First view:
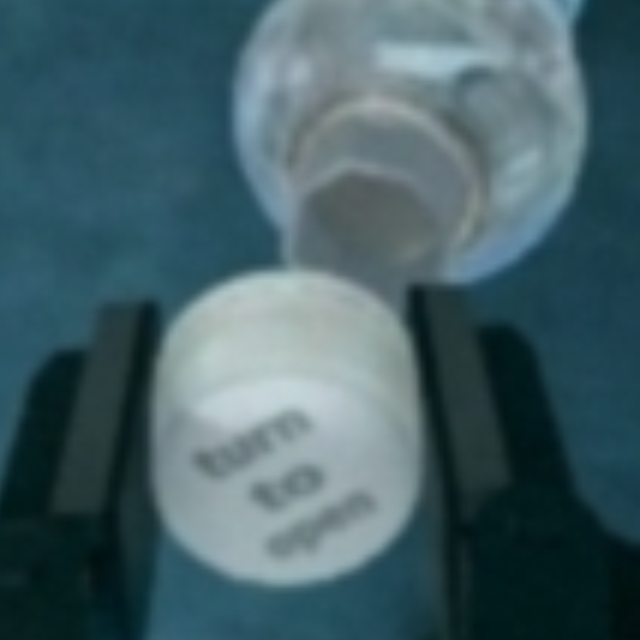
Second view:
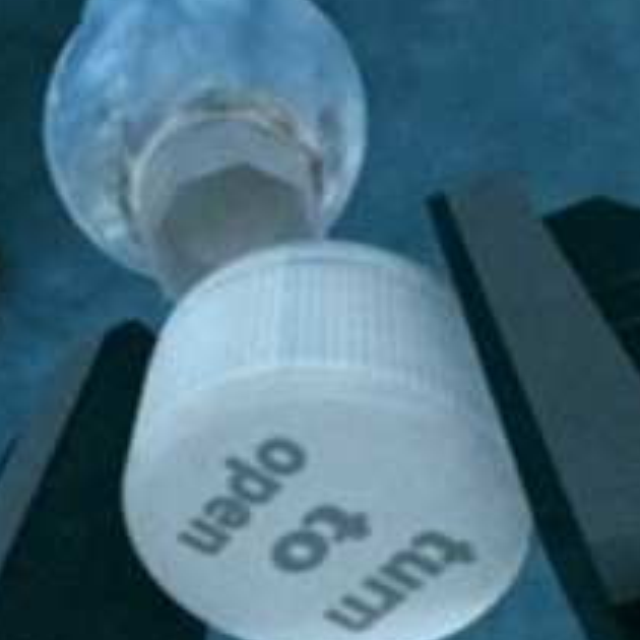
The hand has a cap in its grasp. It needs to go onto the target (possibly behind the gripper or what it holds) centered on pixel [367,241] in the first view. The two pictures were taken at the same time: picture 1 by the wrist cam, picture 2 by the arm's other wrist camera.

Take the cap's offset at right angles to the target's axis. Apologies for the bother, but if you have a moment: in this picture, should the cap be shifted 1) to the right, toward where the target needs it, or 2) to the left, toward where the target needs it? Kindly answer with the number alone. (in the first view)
1
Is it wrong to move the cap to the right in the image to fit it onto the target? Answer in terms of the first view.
No
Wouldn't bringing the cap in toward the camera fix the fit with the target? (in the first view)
Yes
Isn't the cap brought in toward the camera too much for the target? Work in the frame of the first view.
No
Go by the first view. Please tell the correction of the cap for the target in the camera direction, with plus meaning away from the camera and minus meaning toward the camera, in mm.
-1.3 mm
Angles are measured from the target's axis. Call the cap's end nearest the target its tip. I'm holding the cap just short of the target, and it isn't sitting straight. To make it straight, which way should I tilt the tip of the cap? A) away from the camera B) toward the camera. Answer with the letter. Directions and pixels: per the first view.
A
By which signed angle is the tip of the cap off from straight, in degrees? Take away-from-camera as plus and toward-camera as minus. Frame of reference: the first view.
-2.4°
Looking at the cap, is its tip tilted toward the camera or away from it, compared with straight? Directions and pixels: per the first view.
toward
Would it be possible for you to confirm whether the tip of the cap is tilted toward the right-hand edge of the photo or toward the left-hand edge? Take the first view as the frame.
It is tilted toward the left-hand edge.
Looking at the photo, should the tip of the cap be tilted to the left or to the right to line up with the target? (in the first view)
To the right.
